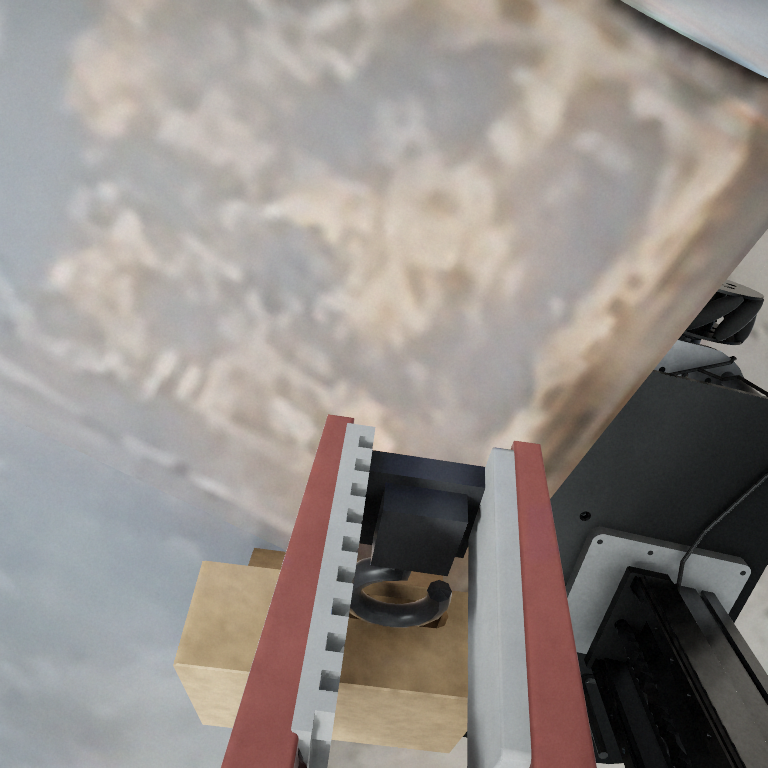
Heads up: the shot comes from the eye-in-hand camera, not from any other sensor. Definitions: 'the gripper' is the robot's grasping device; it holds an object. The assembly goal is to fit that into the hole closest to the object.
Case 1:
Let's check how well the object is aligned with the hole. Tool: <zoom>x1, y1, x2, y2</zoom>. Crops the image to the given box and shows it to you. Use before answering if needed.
<zoom>250, 400, 520, 670</zoom>
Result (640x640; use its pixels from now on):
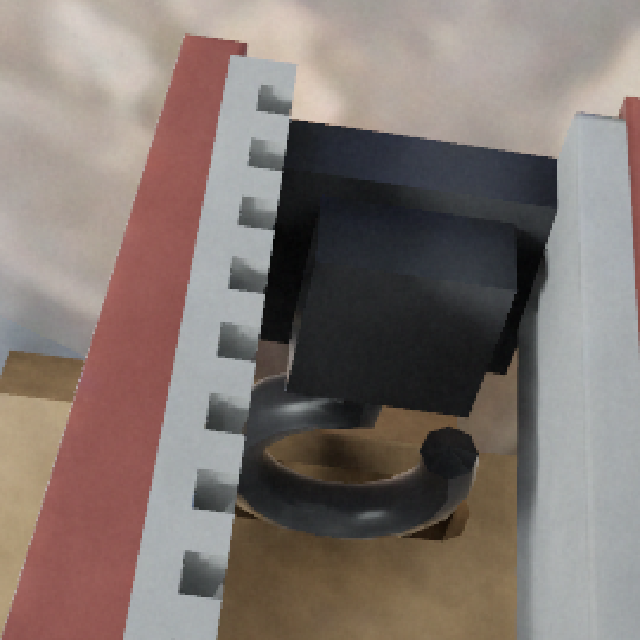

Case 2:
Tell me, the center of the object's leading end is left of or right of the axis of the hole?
left

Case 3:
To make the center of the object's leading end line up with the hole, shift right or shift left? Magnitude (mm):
right, 1 mm

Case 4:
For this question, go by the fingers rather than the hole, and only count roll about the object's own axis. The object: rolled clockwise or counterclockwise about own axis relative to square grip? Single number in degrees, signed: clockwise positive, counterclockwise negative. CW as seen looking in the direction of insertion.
-1

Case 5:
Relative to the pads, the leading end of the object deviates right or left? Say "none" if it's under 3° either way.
none

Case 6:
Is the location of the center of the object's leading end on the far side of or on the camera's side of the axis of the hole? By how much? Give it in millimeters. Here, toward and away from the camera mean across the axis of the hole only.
camera's side, 3 mm

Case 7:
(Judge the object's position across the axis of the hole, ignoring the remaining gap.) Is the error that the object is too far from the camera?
No

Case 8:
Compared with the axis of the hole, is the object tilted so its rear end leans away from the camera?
yes

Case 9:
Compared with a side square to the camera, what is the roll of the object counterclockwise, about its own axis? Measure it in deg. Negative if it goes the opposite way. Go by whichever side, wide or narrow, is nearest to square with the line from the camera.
11

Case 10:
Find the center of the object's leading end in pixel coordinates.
[323, 523]

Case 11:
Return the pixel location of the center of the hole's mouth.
[342, 498]

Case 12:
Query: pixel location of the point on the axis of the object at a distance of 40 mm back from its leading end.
[415, 208]

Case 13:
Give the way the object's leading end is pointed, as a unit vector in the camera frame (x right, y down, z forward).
[-0.14, 0.73, 0.67]

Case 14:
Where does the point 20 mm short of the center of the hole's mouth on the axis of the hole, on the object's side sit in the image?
[371, 394]

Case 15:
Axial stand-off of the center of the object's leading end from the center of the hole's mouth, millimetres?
2 mm

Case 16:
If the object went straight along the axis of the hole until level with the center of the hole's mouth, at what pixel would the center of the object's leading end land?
[320, 533]
